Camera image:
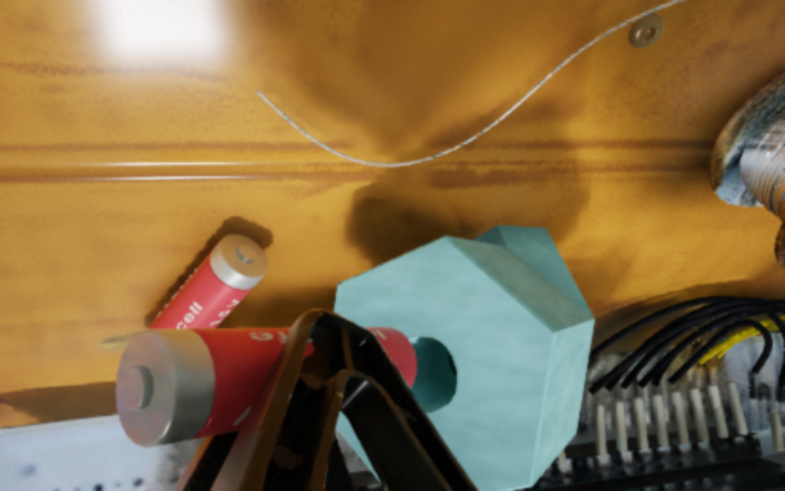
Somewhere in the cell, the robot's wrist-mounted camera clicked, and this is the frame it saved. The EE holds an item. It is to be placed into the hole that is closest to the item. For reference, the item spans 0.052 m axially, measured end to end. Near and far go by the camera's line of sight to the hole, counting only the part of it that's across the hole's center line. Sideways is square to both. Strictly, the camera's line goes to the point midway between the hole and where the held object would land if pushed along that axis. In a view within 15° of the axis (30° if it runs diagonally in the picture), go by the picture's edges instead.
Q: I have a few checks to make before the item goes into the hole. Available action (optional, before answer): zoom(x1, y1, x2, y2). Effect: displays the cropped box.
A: zoom(90, 31, 550, 491)
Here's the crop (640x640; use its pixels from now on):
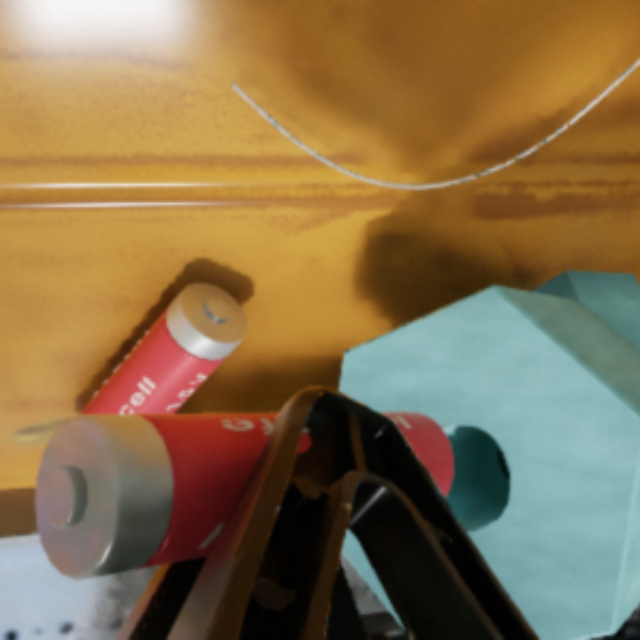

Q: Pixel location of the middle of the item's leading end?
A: [416, 462]

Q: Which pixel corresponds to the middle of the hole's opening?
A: [462, 477]

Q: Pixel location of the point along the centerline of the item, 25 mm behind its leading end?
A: [285, 475]

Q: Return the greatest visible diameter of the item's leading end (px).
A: 103

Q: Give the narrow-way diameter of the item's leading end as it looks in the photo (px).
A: 79

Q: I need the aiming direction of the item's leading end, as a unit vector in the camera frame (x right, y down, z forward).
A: [0.60, 0.12, 0.79]

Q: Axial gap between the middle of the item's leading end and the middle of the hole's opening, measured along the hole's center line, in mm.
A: 12.0 mm

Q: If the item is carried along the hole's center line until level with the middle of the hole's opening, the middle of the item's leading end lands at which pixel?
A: [455, 452]

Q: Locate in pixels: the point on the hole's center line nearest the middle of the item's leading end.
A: [424, 489]

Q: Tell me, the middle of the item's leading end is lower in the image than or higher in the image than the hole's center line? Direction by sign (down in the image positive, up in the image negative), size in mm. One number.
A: -3.9

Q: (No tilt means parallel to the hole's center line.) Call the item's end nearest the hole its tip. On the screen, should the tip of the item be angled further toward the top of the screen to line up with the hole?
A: Yes

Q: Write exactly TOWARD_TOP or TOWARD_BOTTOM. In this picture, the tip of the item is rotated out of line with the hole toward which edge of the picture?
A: TOWARD_BOTTOM

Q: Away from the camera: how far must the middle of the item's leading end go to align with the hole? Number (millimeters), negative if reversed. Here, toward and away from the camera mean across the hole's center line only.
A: 0.0

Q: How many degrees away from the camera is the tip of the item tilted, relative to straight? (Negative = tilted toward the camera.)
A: -5.8°

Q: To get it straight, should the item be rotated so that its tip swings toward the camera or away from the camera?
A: Away from the camera

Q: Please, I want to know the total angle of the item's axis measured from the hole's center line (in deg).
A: 8.0
